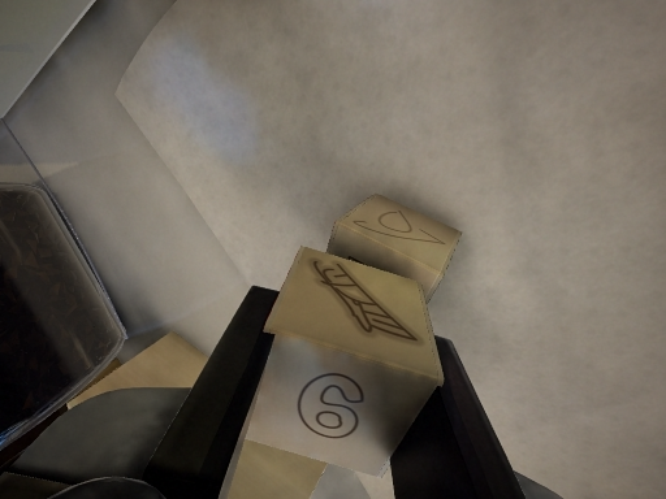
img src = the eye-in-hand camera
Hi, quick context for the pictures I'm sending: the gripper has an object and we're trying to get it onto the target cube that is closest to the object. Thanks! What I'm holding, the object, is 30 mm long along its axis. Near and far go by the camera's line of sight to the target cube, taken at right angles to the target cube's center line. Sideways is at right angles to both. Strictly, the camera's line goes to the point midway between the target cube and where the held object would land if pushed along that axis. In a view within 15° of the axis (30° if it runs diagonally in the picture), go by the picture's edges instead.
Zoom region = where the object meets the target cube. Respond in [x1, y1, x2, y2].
[140, 90, 530, 480]
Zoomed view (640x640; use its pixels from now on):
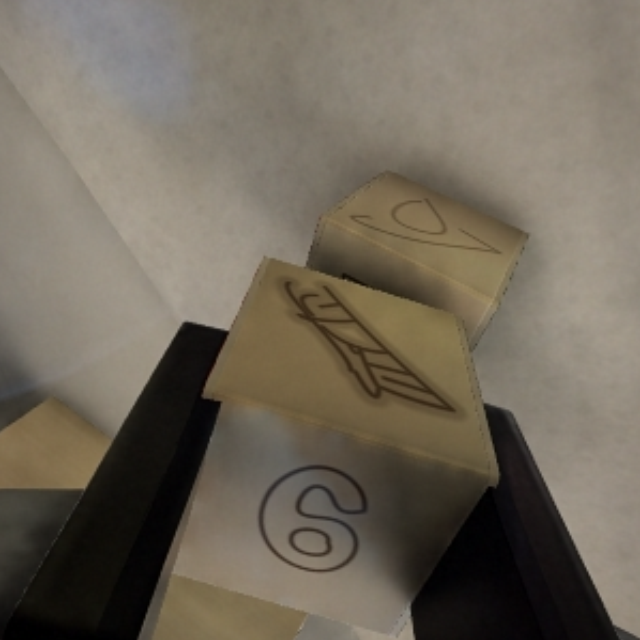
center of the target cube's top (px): (374, 330)
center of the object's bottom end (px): (333, 362)
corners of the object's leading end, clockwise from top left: (265, 253), (461, 314), (391, 453), (223, 403)
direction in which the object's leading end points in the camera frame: [0.11, -0.45, 0.89]
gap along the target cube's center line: 0.78 cm
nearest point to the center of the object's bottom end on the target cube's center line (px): (354, 356)
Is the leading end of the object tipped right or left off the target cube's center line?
left
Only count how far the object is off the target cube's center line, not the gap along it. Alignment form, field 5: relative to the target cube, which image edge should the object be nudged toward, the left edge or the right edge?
Right edge
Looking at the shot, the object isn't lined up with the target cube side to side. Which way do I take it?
Right
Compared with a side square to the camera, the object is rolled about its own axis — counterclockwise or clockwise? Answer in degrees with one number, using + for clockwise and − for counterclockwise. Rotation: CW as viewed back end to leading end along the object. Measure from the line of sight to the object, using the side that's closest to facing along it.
11
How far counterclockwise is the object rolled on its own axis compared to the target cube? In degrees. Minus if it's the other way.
0
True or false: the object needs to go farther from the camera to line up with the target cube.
False
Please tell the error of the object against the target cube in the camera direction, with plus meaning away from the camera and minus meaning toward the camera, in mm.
+3.7 mm
